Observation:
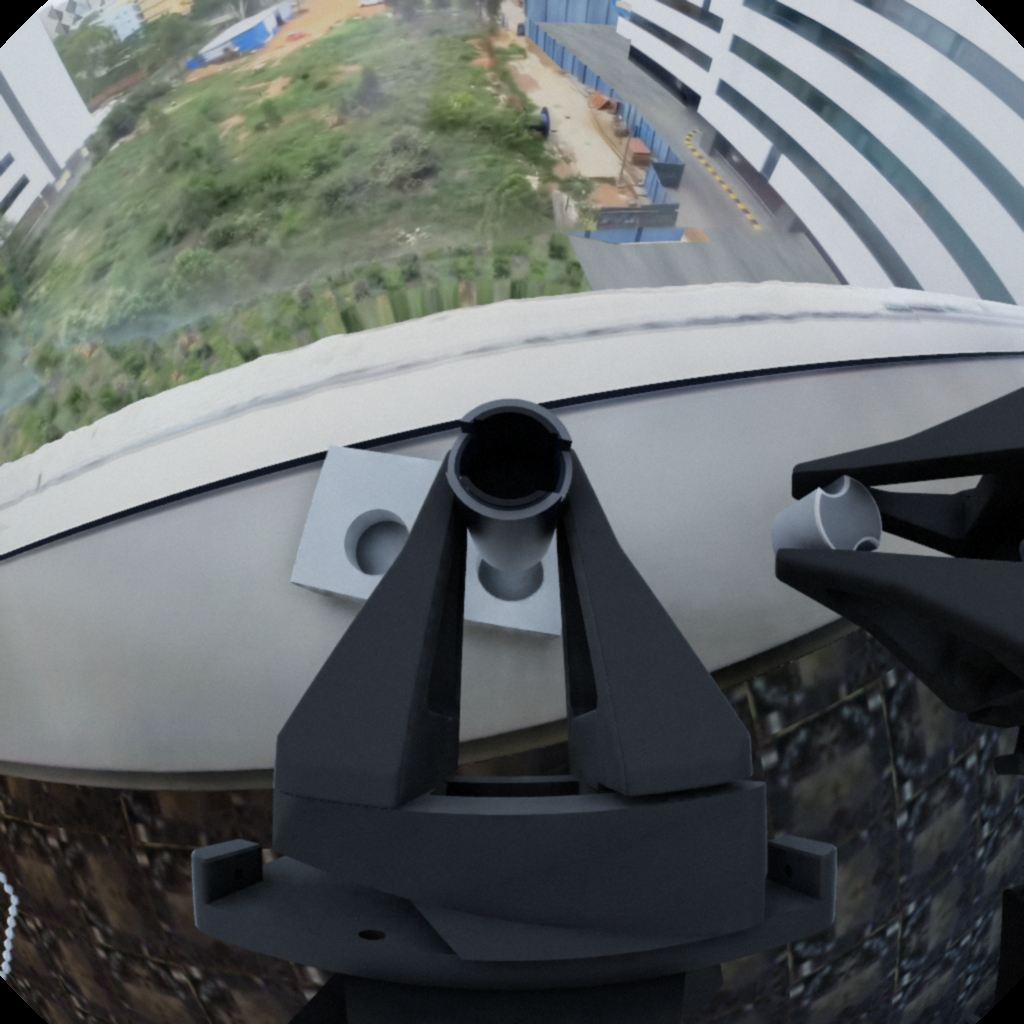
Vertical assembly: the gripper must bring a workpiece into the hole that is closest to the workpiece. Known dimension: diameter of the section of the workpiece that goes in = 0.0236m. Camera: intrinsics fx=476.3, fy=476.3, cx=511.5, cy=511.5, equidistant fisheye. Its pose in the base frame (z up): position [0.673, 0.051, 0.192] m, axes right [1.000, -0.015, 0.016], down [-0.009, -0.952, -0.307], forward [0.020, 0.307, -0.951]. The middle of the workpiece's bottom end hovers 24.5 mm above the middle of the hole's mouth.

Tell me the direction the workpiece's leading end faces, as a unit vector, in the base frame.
[0.03, 0.04, -1.00]

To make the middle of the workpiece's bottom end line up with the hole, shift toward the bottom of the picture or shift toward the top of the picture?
down

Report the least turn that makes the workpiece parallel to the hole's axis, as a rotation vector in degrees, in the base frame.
[-2, 1, 0]

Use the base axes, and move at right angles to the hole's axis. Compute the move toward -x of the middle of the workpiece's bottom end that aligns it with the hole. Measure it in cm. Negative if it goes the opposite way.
0.00

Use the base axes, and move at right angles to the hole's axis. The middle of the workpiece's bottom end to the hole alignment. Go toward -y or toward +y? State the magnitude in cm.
-y, 0.51 cm

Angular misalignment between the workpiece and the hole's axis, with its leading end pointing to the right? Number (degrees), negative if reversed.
+1

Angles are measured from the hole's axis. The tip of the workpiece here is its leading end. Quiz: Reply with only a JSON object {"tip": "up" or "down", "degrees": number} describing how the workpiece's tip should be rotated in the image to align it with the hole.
{"tip": "down", "degrees": 2}

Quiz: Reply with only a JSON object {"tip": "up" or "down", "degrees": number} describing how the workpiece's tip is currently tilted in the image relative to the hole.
{"tip": "up", "degrees": 2}

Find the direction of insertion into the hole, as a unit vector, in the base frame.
[0.00, 0.00, -1.00]
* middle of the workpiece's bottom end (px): (512, 533)
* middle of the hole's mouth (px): (511, 566)
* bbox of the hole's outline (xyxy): [476, 531, 546, 601]
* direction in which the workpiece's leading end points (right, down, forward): [0.01, 0.27, 0.96]
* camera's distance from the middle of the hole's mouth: 16.6 cm
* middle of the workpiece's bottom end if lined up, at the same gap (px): (512, 549)
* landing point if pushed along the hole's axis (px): (511, 551)
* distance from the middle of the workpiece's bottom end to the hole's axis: 0.51 cm
